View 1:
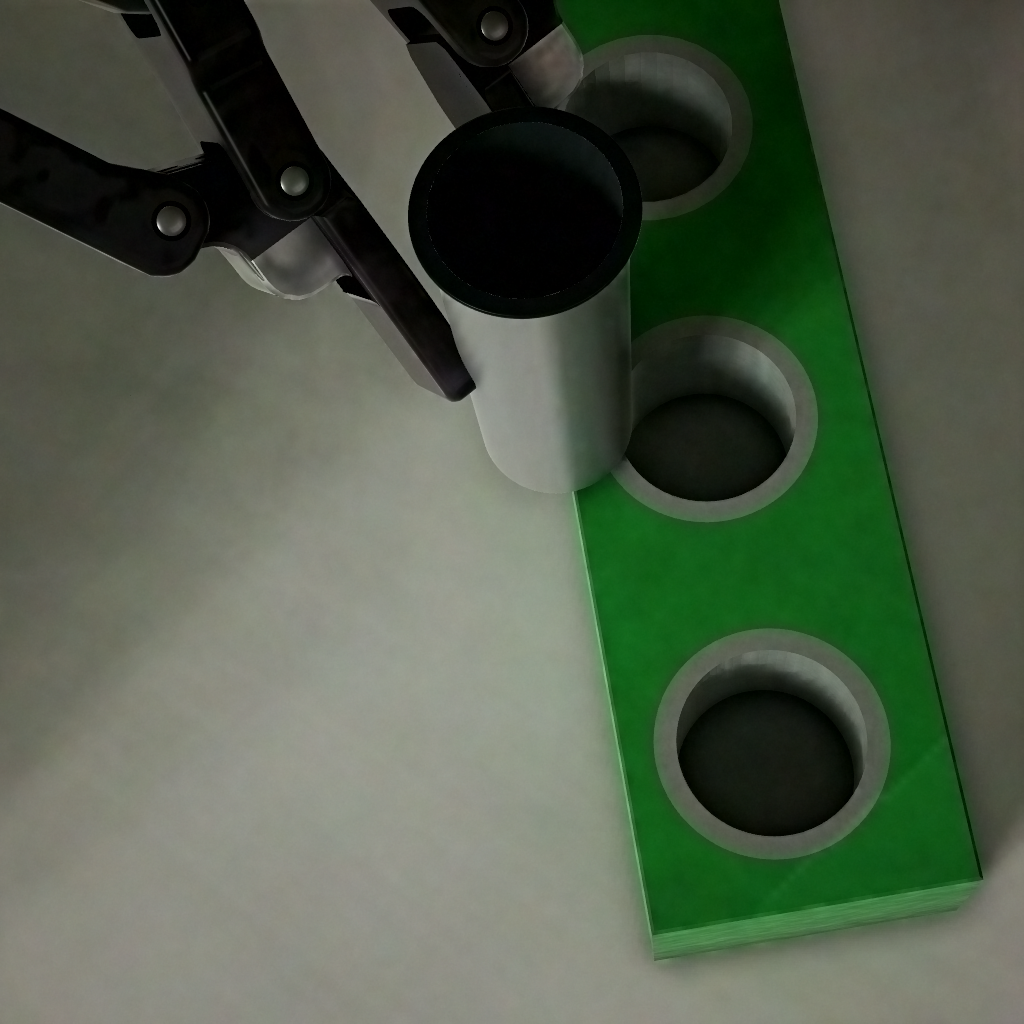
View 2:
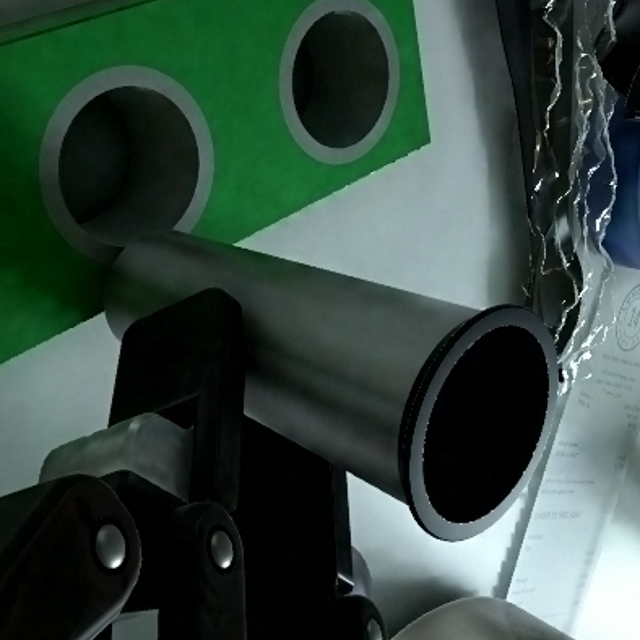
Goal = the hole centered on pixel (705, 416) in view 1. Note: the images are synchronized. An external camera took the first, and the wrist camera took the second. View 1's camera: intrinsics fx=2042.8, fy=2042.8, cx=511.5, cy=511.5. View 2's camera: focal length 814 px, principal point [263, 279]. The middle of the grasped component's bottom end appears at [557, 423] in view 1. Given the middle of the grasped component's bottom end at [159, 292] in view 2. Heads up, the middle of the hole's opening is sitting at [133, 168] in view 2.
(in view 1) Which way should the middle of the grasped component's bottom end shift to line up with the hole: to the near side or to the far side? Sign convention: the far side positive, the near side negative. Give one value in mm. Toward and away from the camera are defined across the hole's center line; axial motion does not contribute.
0.2
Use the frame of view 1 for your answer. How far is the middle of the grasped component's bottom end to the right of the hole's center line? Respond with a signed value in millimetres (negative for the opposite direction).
-26.3
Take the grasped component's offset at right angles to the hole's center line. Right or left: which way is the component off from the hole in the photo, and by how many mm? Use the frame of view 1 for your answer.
Left, 26.3 mm
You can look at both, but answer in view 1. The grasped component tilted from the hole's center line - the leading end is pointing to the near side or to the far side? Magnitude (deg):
0°
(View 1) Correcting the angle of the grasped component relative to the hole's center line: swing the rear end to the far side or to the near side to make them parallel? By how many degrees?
0°
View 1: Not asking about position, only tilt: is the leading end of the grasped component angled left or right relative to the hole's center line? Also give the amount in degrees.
0°
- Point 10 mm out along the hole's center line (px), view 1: [706, 395]
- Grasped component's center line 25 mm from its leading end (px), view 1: [548, 368]
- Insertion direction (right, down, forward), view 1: [0.08, 0.33, 0.94]
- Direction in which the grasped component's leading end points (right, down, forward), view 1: [0.08, 0.32, 0.94]
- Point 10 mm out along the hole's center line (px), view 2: [160, 173]
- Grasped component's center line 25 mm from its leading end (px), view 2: [232, 321]
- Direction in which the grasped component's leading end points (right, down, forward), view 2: [-0.63, -0.20, 0.75]
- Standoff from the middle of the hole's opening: 1.5 mm
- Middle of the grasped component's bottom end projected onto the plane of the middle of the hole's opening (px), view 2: [155, 290]
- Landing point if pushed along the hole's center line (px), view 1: [557, 427]
